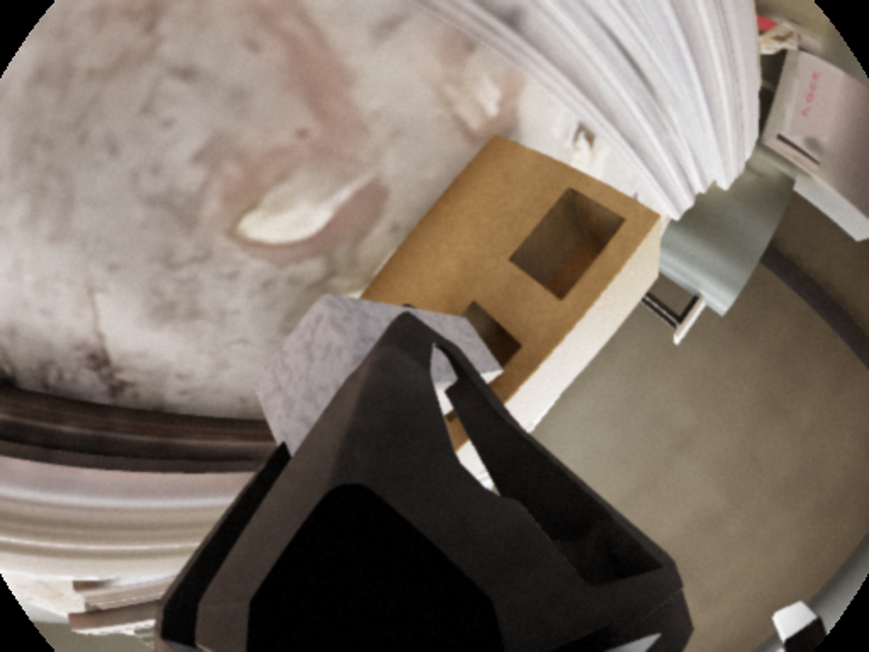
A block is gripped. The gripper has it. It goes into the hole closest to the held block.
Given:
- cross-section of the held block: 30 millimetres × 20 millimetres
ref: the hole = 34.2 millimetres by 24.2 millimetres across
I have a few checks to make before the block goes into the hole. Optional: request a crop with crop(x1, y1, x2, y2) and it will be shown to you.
crop(230, 180, 630, 580)
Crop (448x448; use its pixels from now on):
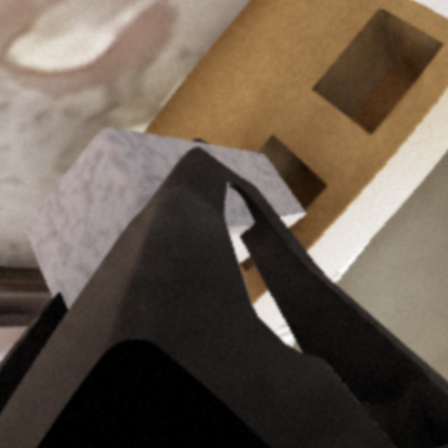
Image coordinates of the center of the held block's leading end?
(246, 214)
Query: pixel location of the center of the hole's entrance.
(260, 202)
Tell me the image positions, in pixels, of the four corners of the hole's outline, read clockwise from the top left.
(272, 134), (327, 185), (246, 272), (202, 215)
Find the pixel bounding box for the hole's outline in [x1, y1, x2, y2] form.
[202, 134, 327, 272]
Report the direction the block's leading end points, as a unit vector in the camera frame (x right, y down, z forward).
[0.50, 0.05, 0.86]
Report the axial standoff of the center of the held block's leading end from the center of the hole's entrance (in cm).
0.5
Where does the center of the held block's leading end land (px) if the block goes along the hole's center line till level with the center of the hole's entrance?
(255, 217)
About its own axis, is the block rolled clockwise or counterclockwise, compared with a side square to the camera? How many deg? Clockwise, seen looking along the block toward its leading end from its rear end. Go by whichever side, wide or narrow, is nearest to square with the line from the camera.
28.0° counterclockwise
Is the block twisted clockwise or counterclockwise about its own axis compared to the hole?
Clockwise
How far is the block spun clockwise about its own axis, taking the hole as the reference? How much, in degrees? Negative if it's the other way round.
11.7
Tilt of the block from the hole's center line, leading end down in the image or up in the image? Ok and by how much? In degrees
10.3° up
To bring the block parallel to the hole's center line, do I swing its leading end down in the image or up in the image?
Down
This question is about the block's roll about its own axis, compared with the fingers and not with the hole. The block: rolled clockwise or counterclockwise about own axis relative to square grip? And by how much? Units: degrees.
0.1° clockwise
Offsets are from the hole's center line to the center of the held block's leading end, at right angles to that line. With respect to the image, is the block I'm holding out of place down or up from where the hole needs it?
down
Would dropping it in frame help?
No
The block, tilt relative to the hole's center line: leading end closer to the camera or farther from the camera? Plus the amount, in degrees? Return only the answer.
5.9° farther
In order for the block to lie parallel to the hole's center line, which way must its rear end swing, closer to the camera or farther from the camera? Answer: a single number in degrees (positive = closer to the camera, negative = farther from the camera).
-5.9
